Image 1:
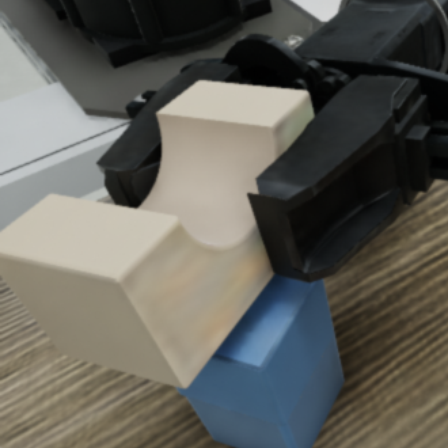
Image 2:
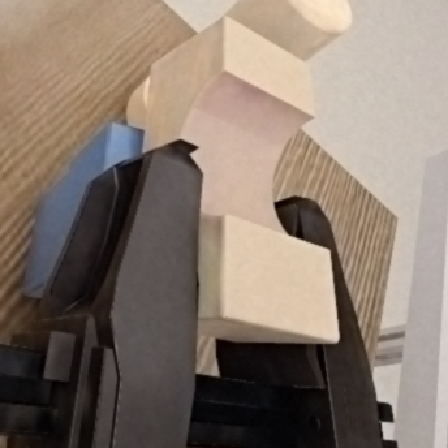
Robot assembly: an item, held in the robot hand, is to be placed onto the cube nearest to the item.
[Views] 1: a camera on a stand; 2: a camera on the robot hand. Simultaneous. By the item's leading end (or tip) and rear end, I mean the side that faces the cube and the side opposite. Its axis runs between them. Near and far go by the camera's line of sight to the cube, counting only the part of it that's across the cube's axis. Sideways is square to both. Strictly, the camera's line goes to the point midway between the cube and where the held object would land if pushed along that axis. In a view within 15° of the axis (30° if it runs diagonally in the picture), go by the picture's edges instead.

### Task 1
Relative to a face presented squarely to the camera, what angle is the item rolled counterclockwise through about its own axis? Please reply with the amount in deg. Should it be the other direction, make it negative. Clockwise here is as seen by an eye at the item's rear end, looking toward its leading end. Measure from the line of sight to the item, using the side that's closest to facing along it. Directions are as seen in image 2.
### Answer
-30
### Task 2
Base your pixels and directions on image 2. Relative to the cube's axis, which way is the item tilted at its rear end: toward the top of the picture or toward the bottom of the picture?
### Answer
Down
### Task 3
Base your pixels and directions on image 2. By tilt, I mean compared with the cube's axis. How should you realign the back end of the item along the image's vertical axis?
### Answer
Tilt it up
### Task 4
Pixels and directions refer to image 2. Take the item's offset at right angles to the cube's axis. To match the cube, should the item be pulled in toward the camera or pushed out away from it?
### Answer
Pulled in
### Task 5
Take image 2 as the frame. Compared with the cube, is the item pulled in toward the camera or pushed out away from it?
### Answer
Pushed out
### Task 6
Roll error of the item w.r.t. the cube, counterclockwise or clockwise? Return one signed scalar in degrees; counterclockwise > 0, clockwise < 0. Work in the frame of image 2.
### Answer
-1
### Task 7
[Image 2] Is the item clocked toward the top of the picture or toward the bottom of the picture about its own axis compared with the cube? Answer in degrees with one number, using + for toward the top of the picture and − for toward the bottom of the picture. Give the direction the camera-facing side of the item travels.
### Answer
1
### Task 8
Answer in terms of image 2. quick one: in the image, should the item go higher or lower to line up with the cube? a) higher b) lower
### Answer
a
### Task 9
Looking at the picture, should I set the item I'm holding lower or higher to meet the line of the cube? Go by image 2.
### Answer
higher
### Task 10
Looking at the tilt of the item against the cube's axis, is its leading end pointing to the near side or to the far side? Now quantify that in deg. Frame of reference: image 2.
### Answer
Near side, 2°
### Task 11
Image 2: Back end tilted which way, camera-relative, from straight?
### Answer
Away from the camera.
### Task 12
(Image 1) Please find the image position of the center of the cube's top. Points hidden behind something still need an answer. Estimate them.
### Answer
x=235, y=300
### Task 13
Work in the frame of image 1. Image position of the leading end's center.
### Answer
x=214, y=268
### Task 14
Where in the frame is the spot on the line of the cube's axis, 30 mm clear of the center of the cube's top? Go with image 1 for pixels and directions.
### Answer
x=195, y=203
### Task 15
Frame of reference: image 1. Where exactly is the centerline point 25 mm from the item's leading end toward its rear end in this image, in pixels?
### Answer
x=171, y=173
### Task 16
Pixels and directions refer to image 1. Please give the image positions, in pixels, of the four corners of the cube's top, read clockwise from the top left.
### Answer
x=211, y=238, x=324, y=268, x=263, y=373, x=137, y=335
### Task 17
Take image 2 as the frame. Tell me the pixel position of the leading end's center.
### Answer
x=188, y=191
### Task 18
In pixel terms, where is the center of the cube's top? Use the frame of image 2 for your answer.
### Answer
x=157, y=184
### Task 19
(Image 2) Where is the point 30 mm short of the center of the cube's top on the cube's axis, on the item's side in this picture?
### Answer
x=229, y=132
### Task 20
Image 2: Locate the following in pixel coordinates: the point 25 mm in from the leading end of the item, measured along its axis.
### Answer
x=265, y=163
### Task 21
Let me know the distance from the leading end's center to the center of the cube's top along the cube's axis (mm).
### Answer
6.0 mm
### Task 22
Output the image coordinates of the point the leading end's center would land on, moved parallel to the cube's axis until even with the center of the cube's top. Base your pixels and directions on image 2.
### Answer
x=175, y=199
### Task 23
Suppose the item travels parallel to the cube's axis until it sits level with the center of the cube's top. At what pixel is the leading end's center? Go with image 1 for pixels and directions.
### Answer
x=221, y=285
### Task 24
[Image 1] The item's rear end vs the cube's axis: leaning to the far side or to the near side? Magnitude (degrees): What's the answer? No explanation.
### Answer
Far side, 9°
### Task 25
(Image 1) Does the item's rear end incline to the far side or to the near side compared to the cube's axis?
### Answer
Far side
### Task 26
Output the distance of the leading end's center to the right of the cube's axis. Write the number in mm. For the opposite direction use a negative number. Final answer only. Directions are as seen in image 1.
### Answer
-1.5
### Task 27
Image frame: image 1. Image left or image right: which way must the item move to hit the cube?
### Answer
Image right
